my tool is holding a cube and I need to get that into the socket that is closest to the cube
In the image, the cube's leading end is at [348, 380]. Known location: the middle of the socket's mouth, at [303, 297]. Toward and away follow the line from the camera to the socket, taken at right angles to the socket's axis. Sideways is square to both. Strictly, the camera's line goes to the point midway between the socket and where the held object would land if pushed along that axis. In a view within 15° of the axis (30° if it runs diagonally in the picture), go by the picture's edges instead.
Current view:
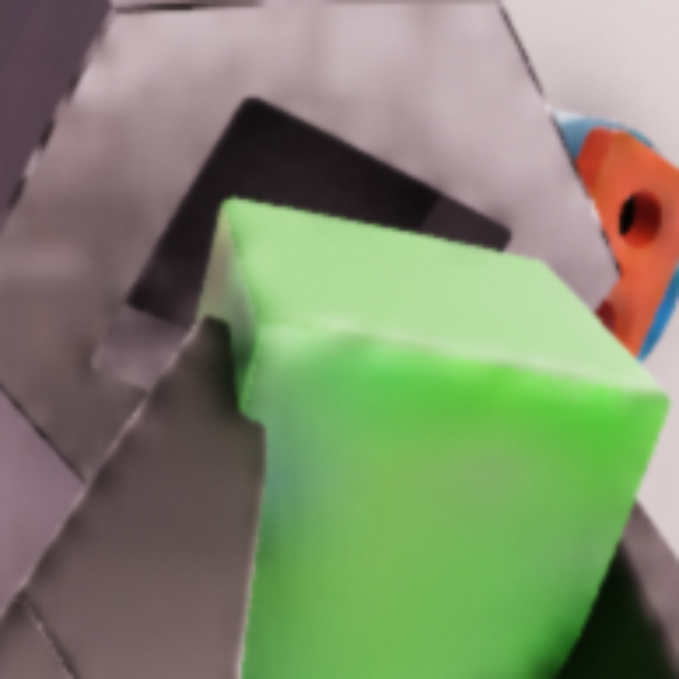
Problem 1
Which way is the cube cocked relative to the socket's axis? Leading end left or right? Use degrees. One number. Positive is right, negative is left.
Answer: 0

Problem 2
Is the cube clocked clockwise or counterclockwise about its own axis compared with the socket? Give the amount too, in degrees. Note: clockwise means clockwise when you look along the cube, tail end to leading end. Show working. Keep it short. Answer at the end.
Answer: Across its leading end, its midline runs from [186, 353] to [499, 406]
Matched to the socket, that would run from [203, 310] to [480, 445]
So it's rolled about 17° counterclockwise
=> counterclockwise, 17°

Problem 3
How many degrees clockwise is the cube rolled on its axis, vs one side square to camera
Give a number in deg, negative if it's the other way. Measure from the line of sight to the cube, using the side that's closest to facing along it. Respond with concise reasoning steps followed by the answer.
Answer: Across its leading end, its midline runs from [186, 353] to [499, 406]
Square to the camera, that would run from [198, 444] to [498, 316]
So it's rolled about 36° clockwise
=> 36

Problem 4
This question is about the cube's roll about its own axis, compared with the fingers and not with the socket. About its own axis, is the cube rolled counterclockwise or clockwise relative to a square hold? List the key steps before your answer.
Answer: Across its leading end, its midline runs from [186, 353] to [499, 406]
Square in the fingers, that would run from [198, 320] to [485, 436]
So it's rolled about 13° counterclockwise
=> counterclockwise

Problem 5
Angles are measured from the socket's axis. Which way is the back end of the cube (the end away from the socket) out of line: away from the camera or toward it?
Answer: Toward it

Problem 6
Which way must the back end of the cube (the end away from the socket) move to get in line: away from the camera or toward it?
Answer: Away from the camera

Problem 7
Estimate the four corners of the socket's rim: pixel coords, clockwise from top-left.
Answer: [246, 92], [516, 232], [350, 467], [86, 367]

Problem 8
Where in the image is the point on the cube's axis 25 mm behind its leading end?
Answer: [414, 536]

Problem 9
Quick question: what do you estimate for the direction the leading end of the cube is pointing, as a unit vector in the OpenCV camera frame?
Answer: [-0.12, -0.49, 0.86]

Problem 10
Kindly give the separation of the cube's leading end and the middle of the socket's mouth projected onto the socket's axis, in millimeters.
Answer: 14.9 mm

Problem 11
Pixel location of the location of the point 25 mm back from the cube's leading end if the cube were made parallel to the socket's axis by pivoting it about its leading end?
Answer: [436, 580]

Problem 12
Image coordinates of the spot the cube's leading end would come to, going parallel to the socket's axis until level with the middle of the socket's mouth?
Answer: [309, 294]

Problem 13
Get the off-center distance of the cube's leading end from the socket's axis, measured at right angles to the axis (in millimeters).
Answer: 0.6 mm
